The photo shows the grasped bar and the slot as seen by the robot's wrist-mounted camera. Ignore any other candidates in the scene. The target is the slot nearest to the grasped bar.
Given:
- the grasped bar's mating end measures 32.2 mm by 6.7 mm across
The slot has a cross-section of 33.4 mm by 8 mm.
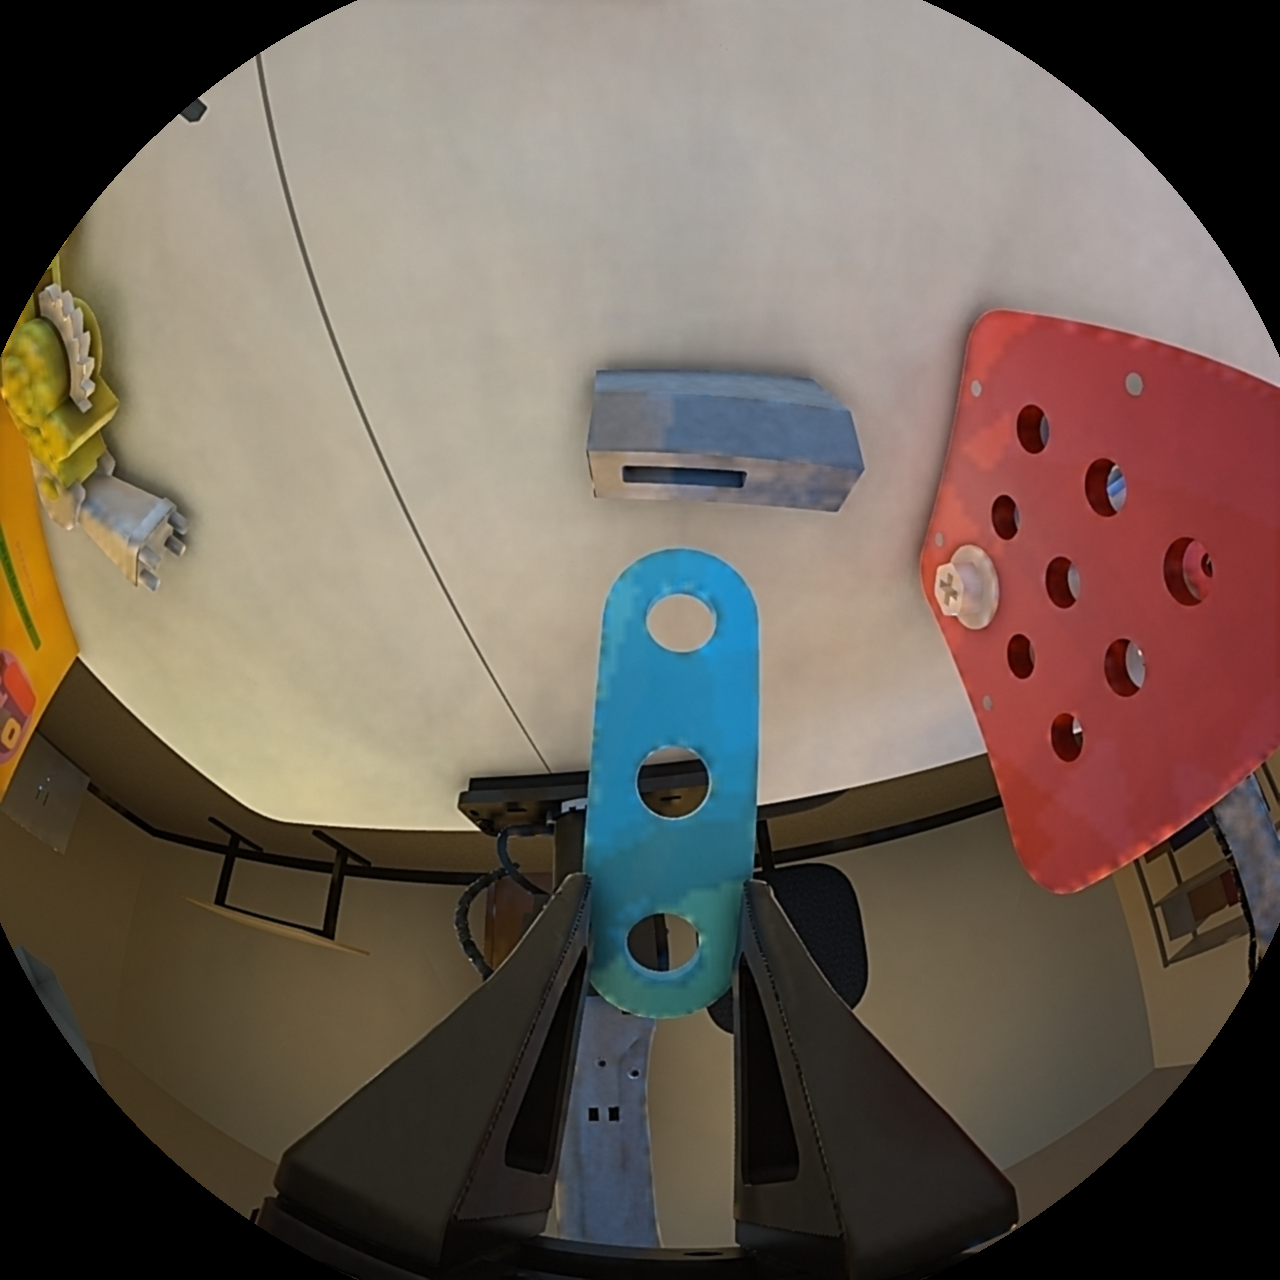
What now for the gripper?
Move the grasped bar 5.0 mm to the far side. Then guide it straight in.
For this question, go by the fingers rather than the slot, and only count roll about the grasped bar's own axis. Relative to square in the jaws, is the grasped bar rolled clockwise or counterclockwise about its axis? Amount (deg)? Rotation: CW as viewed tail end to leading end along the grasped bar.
1.1° clockwise
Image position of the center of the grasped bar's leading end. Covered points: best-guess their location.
[683, 553]
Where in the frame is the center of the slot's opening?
[684, 476]
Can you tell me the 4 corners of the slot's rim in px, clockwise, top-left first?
[621, 465], [747, 471], [742, 488], [622, 482]
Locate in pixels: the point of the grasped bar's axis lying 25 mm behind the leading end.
[679, 655]
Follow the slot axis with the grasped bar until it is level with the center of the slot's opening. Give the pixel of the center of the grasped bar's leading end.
[683, 465]
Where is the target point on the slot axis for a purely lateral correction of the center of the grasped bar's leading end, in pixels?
[683, 562]
